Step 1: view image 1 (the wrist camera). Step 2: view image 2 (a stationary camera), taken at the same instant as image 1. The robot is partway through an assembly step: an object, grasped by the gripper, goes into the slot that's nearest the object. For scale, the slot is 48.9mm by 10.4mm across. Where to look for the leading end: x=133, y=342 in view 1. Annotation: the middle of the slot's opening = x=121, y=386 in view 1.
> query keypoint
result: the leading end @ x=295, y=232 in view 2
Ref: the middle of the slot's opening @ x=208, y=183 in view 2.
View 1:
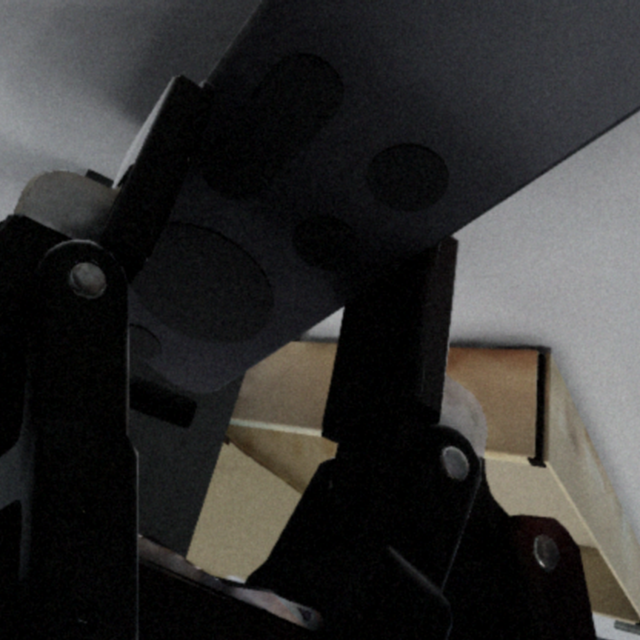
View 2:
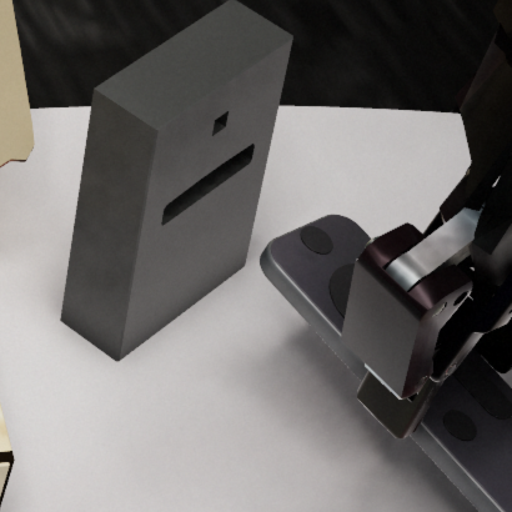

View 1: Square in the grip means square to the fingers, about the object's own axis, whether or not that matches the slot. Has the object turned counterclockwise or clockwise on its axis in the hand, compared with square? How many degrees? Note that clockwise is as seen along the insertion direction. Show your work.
Across its leading end, its midline runs from x=74, y=299 to x=191, y=383
Square in the fingers, that would run from x=68, y=309 to x=196, y=372
So it's rolled about 11° clockwise
So: clockwise, 11 degrees
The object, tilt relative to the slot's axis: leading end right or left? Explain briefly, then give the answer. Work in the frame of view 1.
Leading end at x=133, y=342
50 mm back along its center line: x=236, y=242
If it were straight, that would be at x=198, y=276
The difference has a component of 42.2 px right
At about 4.8 px/mm, that's 42.2 / 4.8 = 8.8 mm
Its back end leans asin(8.8 / 50) = 10° that way, so its leading end points left
So: left
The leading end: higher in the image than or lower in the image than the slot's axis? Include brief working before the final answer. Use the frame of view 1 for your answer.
Leading end at x=133, y=342, slot at x=121, y=386
Gap along the axis ≈ 33.6 mm
Pushed straight in, it lands at x=106, y=369
Its miss has a component of 16.0 px up in the image
Scale that way ≈ 3.21 px/mm
Offset = 16.0 / 3.21 = 5.0 mm
So: higher
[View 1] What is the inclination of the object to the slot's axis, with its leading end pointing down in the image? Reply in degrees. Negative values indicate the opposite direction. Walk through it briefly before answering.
Leading end at x=133, y=342
50 mm back along its center line: x=236, y=242
If it were straight, that would be at x=198, y=276
The difference has a component of 40.9 px up in the image
At about 4.78 px/mm, that's 40.9 / 4.78 = 8.6 mm
Its back end leans asin(8.6 / 50) = 10° that way, so its leading end points down in the image
So: 10
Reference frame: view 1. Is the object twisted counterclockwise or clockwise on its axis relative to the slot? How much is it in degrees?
clockwise, 11 degrees
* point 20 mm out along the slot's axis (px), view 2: x=254, y=213
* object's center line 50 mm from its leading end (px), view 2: x=395, y=340
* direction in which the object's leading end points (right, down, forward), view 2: [-0.62, -0.70, 0.35]
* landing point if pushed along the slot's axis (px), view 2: x=219, y=181
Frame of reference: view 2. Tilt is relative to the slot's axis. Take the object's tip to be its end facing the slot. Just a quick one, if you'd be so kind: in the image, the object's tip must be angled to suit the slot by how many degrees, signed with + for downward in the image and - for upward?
+13°
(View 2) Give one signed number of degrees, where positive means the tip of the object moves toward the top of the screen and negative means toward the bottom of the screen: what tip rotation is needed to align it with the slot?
-13
